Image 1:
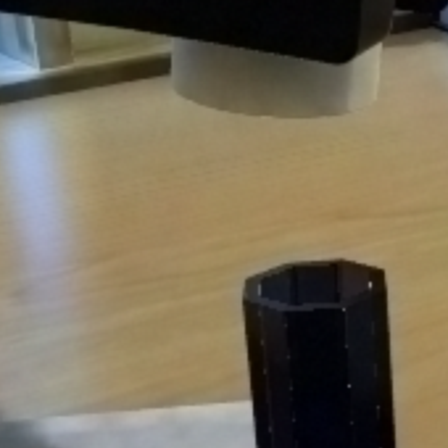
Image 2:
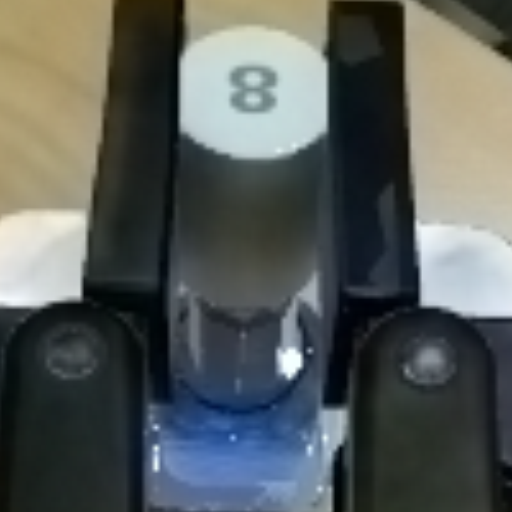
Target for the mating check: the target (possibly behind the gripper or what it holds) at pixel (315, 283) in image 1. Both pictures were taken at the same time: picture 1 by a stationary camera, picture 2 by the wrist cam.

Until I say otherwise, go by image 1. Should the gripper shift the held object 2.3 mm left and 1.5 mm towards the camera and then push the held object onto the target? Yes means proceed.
No. That move goes the wrong way. Tilt the held object's top 8° left and 5° away from the camera, pivoting on its lower end. Shift the held object 2.3 mm right and 1.5 mm towards the camera. Then guide it straight on.
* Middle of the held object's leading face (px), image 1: (273, 90)
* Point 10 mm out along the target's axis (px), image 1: (306, 175)
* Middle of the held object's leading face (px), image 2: (243, 242)
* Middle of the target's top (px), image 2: (244, 280)
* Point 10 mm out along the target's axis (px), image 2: (246, 247)
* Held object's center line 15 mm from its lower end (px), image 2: (248, 164)
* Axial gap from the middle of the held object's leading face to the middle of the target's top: 17.4 mm
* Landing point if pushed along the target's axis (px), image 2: (240, 300)
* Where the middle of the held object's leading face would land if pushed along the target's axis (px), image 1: (289, 280)
